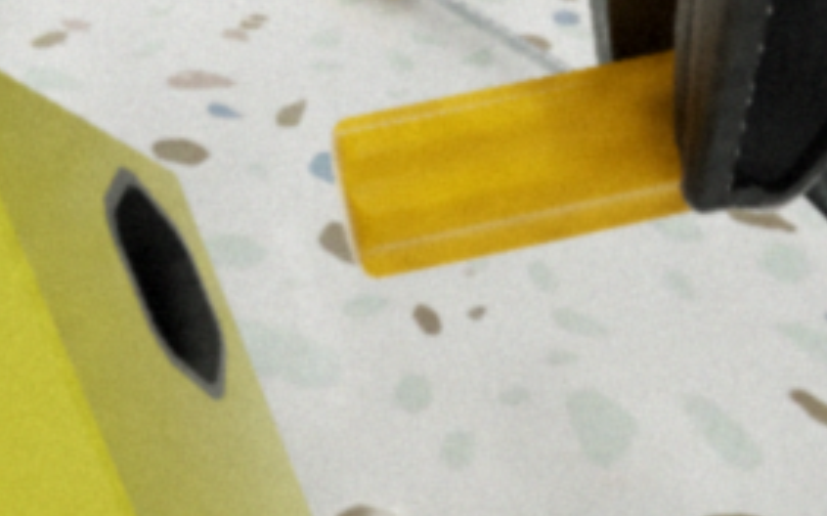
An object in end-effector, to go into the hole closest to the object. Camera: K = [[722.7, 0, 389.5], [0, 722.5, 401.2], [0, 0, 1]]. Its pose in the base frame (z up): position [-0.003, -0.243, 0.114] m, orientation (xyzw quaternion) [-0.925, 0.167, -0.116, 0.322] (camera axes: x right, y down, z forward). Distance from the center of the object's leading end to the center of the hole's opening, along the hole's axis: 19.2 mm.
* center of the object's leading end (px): (341, 205)
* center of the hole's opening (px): (174, 285)
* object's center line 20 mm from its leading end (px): (513, 169)
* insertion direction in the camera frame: [-0.94, 0.35, 0.07]
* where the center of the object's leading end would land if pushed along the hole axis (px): (185, 266)
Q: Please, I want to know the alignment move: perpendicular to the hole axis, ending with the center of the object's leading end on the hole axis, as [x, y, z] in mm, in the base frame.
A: [-2.3, -6.5, 3.2]
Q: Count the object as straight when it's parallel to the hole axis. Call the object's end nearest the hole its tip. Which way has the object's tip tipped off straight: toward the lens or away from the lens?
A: Toward the lens, by 5°.
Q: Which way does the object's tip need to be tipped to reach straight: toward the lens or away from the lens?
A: Away from the lens, by 5°.
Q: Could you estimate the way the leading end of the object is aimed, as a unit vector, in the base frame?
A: [-0.96, 0.18, -0.20]
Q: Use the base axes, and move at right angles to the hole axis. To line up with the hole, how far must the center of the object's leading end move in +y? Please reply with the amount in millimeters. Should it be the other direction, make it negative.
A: -6.5
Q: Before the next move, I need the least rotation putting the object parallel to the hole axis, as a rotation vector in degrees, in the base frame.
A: [-2, -10, 1]
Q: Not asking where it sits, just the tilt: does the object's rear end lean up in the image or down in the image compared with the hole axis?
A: down
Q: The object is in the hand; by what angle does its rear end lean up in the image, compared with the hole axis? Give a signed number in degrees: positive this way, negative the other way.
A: -9
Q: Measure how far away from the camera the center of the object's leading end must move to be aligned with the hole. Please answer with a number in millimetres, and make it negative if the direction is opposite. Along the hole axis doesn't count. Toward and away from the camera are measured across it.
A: -7.5
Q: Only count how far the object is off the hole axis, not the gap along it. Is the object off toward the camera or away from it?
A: away
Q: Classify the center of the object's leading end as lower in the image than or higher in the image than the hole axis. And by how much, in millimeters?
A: 1.5 mm higher
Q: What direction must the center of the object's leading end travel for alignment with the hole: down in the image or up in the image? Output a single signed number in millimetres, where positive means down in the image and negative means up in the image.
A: 1.5
